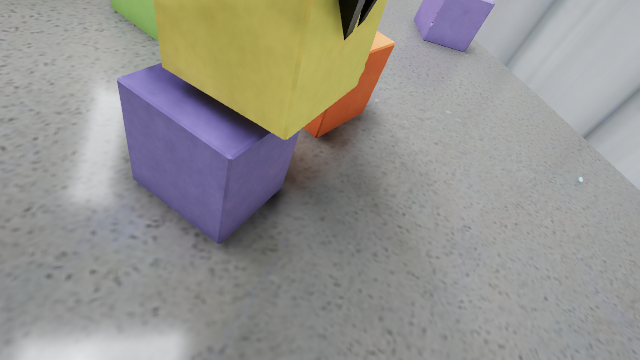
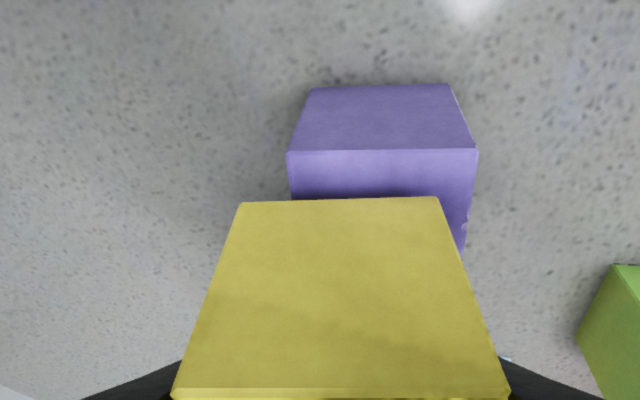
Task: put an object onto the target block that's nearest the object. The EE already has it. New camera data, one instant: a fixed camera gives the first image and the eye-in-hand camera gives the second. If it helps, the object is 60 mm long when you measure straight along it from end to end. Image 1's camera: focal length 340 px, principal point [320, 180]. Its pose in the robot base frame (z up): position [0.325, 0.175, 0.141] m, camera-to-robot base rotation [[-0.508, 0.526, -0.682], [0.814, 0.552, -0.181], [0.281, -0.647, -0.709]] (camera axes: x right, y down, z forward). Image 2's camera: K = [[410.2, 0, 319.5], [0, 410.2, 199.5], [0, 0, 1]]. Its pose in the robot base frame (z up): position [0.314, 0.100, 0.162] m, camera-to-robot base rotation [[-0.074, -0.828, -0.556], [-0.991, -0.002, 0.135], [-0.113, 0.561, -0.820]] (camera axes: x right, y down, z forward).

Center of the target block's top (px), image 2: [378, 220]
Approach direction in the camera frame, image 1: [-0.28, 0.65, 0.71]
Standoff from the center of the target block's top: 8.8 mm
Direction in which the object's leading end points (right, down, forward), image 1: [-0.21, 0.68, 0.71]
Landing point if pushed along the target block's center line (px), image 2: [342, 250]
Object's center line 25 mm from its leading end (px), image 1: [276, 12]
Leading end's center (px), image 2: [340, 269]

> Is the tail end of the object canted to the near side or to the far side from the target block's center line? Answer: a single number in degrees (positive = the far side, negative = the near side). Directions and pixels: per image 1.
1.7

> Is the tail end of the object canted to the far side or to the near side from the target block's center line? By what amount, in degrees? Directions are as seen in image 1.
Far side, 1.7°

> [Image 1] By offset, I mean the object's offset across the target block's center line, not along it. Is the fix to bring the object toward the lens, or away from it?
Toward the lens, 3.5 mm.

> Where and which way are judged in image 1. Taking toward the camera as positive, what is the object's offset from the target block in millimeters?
-3.5 mm
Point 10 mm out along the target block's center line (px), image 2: [379, 240]
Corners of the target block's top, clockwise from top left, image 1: [113, 76], [212, 42], [309, 103], [231, 159]
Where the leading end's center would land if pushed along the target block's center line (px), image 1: [264, 95]
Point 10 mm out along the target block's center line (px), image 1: [222, 69]

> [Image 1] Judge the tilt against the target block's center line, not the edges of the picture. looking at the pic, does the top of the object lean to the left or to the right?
left

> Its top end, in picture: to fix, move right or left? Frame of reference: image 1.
right
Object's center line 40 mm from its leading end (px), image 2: [341, 384]
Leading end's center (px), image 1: [268, 77]
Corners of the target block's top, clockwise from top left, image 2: [283, 151], [481, 148], [460, 279], [300, 274]
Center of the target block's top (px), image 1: [220, 91]

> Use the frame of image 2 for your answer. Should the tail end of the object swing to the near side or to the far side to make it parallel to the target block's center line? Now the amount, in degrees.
Far side, 1.3°
